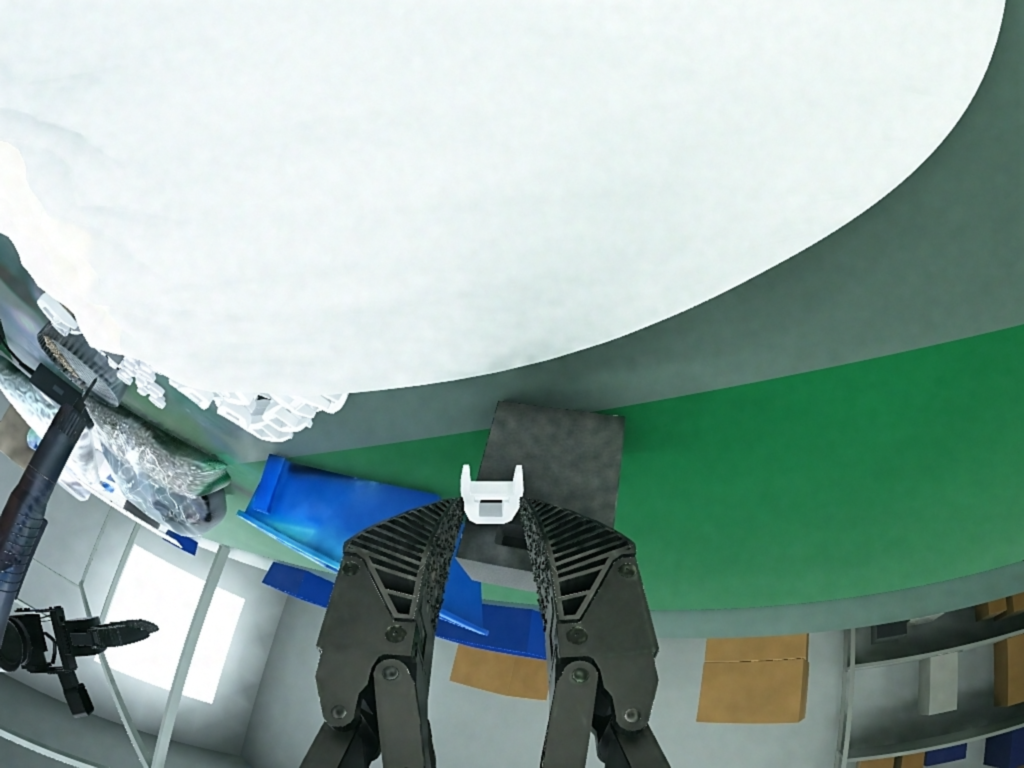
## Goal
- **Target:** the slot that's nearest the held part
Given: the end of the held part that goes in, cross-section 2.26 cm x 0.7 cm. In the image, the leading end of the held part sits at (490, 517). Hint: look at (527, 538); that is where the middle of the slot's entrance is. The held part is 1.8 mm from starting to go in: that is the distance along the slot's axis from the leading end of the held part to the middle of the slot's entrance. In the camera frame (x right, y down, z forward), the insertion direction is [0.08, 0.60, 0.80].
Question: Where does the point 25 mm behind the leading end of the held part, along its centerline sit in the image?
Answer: (492, 480)
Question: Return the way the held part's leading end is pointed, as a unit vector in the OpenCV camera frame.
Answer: [-0.07, 0.76, 0.64]
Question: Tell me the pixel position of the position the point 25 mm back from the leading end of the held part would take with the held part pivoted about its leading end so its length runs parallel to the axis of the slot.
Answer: (481, 493)
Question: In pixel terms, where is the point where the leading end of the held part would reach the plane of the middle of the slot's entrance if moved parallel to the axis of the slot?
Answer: (490, 519)
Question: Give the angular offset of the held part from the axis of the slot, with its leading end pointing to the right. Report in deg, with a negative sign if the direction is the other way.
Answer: -12
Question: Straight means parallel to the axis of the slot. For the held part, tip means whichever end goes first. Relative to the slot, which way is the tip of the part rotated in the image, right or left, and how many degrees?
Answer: Left, 12 degrees
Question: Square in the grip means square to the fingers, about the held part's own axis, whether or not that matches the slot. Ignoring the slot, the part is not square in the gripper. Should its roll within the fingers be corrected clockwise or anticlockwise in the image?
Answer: Clockwise
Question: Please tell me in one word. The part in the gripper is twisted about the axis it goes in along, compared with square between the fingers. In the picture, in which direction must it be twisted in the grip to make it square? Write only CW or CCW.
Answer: CW
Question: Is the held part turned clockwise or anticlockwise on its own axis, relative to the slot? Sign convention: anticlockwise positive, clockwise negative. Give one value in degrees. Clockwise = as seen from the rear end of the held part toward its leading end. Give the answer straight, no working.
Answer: 15
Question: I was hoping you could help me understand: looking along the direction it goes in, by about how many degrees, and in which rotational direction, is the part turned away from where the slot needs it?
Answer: 15° counterclockwise
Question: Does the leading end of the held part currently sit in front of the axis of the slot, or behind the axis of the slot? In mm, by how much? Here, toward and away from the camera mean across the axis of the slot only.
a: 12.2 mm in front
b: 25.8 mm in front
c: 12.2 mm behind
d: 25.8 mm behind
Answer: c
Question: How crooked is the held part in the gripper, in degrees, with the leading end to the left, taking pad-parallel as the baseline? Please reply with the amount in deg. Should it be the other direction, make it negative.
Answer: 3
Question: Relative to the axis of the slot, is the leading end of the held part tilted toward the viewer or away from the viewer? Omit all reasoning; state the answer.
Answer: Toward
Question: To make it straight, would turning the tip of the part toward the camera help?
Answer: No
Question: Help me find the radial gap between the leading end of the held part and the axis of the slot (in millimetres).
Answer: 17.1 mm
